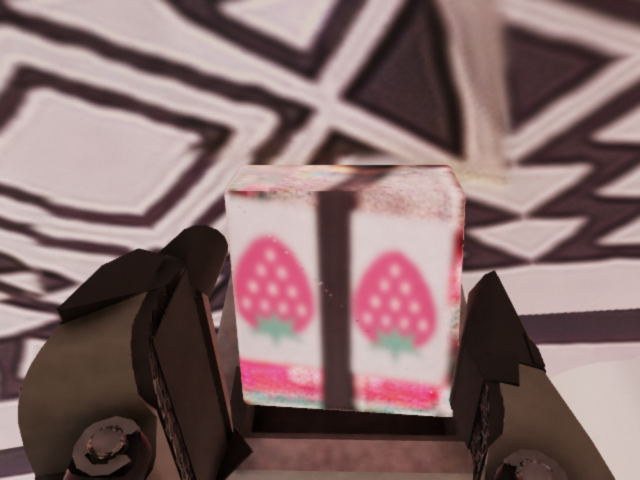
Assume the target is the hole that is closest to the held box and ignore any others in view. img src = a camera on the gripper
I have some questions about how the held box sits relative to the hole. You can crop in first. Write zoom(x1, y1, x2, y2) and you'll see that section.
zoom(180, 120, 540, 480)
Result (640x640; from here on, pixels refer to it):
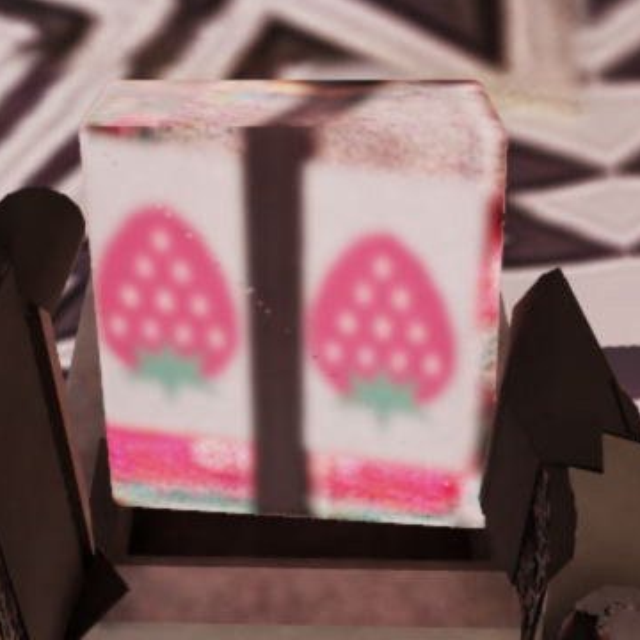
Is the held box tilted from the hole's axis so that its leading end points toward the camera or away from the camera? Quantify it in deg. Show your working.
If it were straight, the held box would be seen about 35° from end-on
It's seen about 51° from end-on
Its back end leans 51 - 35 = 16° away from the camera, so its leading end points toward the camera
Final answer: Toward, 16 deg
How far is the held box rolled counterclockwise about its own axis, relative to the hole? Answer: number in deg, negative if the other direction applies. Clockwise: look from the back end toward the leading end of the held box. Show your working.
Across its leading end, its midline runs from (122, 466) to (479, 489)
Matched to the hole, that would run from (121, 470) to (478, 485)
So it's rolled about 2° clockwise
Final answer: -2
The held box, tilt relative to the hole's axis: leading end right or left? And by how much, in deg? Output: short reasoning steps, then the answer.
Leading end at (299, 477)
50 mm back along its center line: (320, 164)
If it were straight, that would be at (306, 222)
The difference has a component of 13.8 px right
At about 8.2 px/mm, that's 13.8 / 8.2 = 1.7 mm
Its back end leans asin(1.7 / 50) = 2° that way, so its leading end points left
Final answer: Left, 2 deg
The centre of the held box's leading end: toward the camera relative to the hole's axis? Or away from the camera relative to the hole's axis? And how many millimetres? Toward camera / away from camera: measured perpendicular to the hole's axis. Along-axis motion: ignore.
Away, 0.2 mm
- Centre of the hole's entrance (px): (300, 500)
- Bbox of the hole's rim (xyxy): [112, 446, 492, 561]
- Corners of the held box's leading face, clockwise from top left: (131, 430), (470, 450), (489, 531), (111, 507)
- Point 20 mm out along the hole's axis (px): (302, 417)
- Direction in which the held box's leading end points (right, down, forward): [-0.03, 0.91, 0.41]
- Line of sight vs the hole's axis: 34 deg
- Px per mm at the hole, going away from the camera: 5.7
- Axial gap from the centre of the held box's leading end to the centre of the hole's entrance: 5.6 mm
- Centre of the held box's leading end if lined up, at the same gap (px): (301, 478)
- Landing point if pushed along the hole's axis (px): (299, 499)
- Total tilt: 16 deg
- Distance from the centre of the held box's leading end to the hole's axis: 0.3 mm
